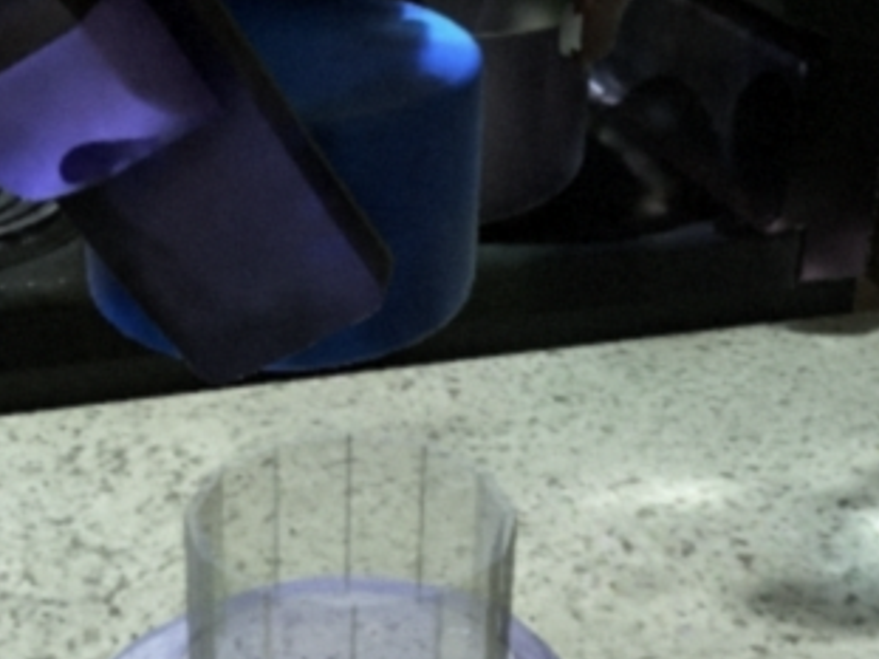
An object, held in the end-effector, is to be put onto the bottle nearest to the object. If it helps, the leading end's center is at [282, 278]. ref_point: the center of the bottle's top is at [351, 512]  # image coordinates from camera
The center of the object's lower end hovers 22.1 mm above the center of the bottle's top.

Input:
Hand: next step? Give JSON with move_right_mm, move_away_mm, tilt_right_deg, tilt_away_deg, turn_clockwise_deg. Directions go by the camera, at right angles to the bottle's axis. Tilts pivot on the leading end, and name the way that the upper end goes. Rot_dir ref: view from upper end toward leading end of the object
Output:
{"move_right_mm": 7.6, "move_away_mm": -12.6, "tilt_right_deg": 0, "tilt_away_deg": 4, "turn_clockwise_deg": 0}
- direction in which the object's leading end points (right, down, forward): [-0.03, 0.87, 0.50]
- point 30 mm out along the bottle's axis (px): [355, 258]
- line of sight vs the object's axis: 62°
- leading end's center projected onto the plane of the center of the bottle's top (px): [283, 454]
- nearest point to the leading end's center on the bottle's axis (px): [354, 328]
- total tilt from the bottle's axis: 4°
